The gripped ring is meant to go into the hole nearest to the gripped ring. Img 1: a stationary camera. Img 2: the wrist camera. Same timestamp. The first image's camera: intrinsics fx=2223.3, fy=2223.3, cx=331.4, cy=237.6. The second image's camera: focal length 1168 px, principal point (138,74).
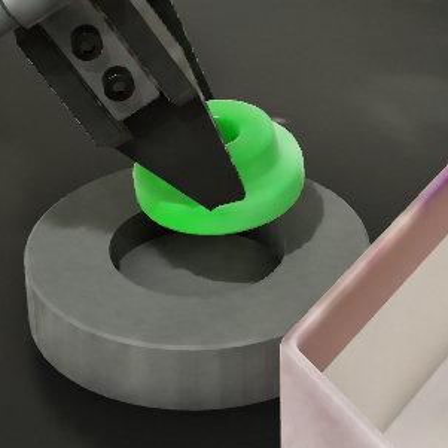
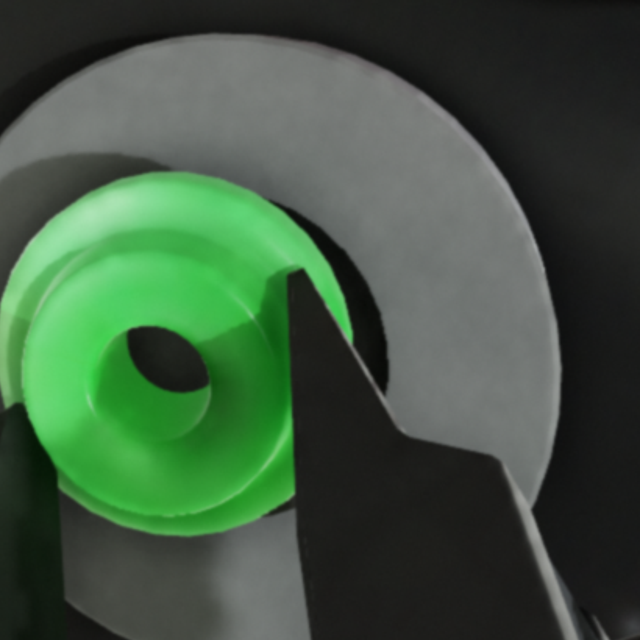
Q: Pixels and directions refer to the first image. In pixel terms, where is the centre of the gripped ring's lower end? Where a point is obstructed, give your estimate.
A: (220,186)
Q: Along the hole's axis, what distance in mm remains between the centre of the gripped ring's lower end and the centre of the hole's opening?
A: 14 mm
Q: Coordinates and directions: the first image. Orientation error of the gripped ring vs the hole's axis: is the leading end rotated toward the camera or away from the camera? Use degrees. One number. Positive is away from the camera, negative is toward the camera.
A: +3
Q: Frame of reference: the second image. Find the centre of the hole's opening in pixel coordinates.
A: (220,354)
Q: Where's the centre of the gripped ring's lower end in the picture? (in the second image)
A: (178,341)
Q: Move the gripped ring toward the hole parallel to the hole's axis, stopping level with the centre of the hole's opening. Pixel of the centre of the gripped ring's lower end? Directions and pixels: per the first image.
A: (222,246)
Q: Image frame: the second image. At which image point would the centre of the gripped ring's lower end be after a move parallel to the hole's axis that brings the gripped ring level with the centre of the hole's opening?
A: (211,309)
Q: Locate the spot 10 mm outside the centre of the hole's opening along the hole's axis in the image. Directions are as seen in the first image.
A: (196,203)
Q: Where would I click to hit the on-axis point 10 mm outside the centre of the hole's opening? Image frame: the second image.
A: (198,380)
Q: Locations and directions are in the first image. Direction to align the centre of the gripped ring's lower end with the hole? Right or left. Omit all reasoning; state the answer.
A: left
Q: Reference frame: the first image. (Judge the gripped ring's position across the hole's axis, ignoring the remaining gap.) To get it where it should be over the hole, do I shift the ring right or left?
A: left
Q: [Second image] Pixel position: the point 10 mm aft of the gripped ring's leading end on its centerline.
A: (156,375)
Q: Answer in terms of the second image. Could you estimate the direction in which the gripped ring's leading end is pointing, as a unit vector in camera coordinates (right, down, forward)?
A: [0.22, -0.07, 0.97]
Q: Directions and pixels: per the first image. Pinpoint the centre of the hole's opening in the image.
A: (197,246)
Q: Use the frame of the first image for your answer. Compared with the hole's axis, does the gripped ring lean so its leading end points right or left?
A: right
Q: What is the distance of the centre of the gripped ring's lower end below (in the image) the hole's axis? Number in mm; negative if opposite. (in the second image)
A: -5
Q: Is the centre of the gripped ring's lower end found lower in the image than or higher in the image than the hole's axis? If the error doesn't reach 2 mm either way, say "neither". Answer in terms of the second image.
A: higher
